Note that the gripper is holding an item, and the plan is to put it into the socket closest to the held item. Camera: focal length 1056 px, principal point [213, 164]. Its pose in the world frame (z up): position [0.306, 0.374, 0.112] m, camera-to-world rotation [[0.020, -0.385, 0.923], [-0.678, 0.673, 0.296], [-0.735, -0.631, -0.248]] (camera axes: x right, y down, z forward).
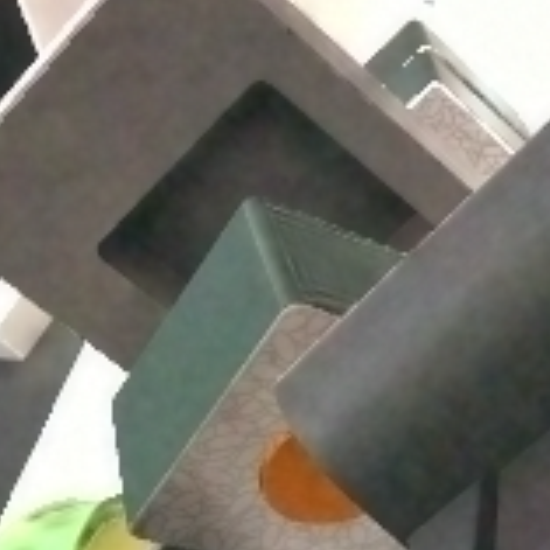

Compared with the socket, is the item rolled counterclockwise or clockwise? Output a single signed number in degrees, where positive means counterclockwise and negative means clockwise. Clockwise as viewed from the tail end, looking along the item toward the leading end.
+12
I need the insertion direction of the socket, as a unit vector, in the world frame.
[1.00, 0.00, 0.00]
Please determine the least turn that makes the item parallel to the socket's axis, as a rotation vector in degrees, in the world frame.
[0, 15, -1]
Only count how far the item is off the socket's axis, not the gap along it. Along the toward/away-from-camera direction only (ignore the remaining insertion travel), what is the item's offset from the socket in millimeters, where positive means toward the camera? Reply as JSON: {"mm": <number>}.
{"mm": -1}
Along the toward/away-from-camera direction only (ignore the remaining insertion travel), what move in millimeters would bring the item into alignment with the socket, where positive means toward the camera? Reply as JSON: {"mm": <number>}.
{"mm": 1}
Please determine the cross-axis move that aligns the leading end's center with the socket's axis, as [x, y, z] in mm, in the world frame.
[0.0, 1.0, 2.5]
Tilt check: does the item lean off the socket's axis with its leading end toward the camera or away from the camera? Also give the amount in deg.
toward, 11°
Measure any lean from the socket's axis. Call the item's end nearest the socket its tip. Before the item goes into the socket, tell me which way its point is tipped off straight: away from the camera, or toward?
Toward
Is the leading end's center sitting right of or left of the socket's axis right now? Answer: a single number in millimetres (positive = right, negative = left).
+2
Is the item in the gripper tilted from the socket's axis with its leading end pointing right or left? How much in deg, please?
left, 11°
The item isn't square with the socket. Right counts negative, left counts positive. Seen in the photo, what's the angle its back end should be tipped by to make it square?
11°
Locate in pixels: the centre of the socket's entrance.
[267, 243]
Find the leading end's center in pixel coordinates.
[291, 340]
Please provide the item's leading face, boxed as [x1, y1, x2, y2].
[103, 185, 479, 466]
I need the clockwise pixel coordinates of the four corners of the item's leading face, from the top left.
[246, 185], [479, 277], [329, 466], [103, 403]
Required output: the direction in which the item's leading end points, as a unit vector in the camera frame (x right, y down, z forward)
[-0.19, -0.52, 0.83]
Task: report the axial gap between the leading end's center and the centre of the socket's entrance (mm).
26 mm
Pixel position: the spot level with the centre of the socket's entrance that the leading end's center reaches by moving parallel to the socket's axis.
[283, 249]
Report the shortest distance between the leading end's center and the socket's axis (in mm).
3 mm
